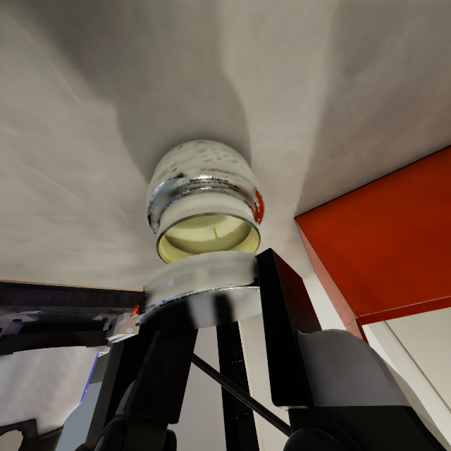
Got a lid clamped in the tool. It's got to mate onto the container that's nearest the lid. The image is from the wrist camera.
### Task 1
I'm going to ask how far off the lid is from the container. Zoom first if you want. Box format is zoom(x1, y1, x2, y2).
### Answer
zoom(90, 140, 270, 320)
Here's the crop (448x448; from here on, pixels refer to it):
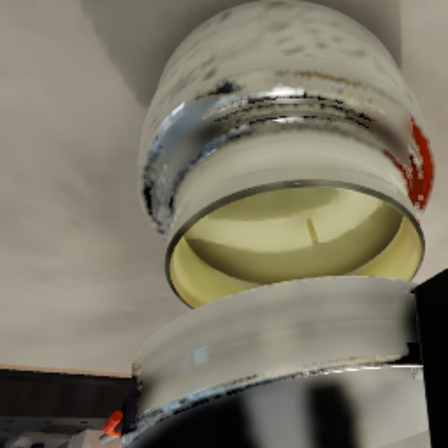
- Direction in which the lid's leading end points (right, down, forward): [-0.17, -0.73, 0.66]
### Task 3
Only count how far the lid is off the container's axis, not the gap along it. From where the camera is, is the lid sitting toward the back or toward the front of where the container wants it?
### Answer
back
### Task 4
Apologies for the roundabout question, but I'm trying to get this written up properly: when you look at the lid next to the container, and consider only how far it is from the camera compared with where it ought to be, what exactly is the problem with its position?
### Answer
It's too far from the camera
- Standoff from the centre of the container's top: 18.9 mm
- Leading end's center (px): (308, 361)
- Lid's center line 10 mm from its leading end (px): (314, 415)
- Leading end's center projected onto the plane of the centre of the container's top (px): (301, 281)
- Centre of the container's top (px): (301, 275)
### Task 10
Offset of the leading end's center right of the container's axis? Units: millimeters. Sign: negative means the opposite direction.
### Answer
-0.3
